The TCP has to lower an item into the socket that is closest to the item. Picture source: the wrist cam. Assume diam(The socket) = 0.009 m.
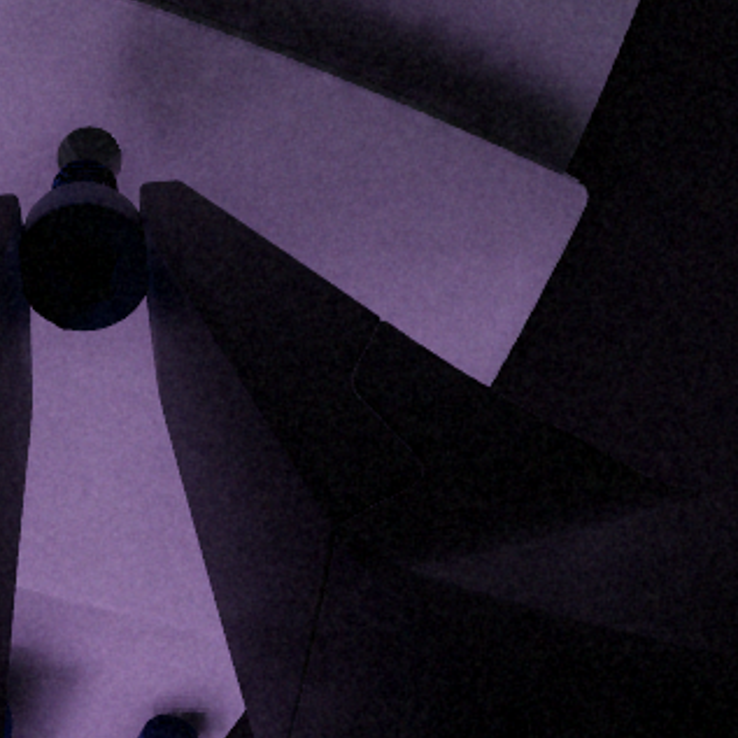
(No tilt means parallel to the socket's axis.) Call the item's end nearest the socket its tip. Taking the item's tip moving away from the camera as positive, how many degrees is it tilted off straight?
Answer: 3°

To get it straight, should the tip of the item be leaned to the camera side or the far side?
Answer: Lean it 3° to the camera side.

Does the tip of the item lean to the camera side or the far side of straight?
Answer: It leans to the far side, by 3°.

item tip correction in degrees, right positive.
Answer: 3

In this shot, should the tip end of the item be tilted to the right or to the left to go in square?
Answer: It should be tilted to the right.
